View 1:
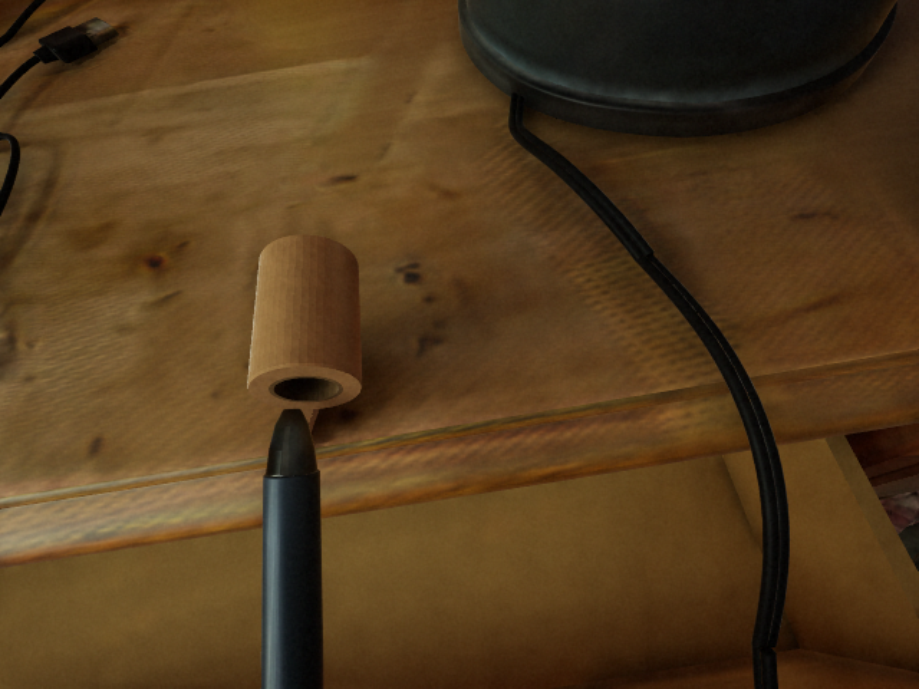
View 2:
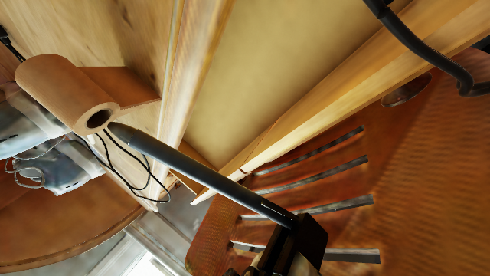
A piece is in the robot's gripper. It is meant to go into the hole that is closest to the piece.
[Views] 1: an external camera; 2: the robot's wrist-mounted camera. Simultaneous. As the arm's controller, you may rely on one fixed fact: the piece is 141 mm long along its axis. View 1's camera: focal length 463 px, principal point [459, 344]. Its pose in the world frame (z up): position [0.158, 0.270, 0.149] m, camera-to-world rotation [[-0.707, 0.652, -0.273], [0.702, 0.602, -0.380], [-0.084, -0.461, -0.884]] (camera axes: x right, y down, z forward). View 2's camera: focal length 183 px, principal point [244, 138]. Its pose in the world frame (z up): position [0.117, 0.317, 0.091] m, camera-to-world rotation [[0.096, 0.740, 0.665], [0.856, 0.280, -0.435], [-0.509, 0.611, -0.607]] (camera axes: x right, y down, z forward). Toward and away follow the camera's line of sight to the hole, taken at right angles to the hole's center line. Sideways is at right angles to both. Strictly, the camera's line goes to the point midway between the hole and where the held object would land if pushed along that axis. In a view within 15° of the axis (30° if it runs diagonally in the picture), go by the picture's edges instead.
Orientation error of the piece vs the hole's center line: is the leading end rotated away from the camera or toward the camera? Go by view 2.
toward

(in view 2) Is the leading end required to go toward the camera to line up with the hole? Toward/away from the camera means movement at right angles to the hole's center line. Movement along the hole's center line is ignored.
yes

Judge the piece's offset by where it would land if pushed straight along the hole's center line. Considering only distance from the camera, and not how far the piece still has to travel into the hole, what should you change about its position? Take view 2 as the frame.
Move it closer to the camera

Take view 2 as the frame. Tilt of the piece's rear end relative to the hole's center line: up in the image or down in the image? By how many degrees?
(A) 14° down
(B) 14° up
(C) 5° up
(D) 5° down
B
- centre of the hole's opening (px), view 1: [306, 389]
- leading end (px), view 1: [291, 407]
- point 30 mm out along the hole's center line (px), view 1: [301, 558]
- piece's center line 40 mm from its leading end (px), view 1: [292, 635]
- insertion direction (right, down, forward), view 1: [-0.13, -0.87, 0.47]
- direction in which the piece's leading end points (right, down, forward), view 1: [-0.08, -0.97, 0.22]
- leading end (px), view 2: [108, 124]
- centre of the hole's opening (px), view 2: [99, 119]
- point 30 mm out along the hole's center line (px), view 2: [149, 162]
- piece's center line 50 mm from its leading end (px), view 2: [199, 172]
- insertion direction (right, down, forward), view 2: [-0.74, -0.67, -0.06]
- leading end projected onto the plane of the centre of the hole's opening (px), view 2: [104, 120]
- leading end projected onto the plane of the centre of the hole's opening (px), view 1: [292, 396]

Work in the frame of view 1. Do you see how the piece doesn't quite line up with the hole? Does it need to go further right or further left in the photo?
It needs to go further right.

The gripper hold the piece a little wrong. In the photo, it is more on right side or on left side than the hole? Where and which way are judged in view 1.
Left side
